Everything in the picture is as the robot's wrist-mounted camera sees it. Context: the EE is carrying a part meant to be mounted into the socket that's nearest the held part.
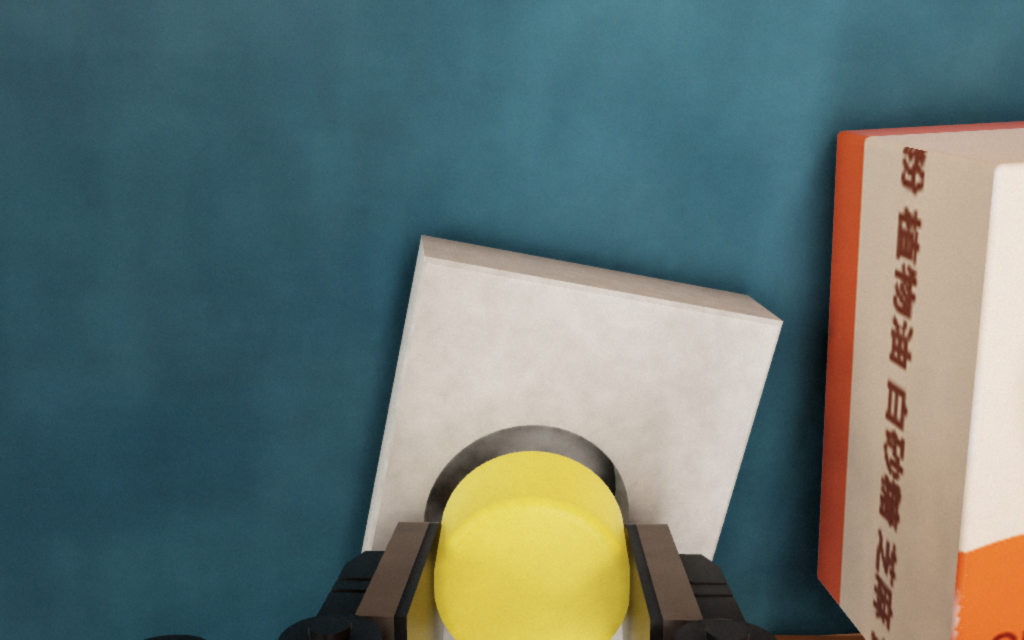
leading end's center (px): [532, 534]
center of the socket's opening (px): [527, 521]
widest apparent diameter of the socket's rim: 207 px
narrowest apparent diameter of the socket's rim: 183 px
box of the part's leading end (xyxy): [441, 450, 623, 613]
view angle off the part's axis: 29 degrees
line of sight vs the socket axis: 29 degrees
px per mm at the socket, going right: 5.8
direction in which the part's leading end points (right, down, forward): [0.02, -0.29, 0.96]
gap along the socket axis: 3.4 mm
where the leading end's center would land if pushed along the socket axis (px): [529, 524]
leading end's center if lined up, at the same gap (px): [530, 531]

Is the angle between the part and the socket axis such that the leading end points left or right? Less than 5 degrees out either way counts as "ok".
right

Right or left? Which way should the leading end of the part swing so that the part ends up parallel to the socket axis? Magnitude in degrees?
8 degrees left

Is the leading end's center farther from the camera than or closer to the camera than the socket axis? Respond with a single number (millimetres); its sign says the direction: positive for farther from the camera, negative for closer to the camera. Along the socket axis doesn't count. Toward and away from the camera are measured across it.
0.7
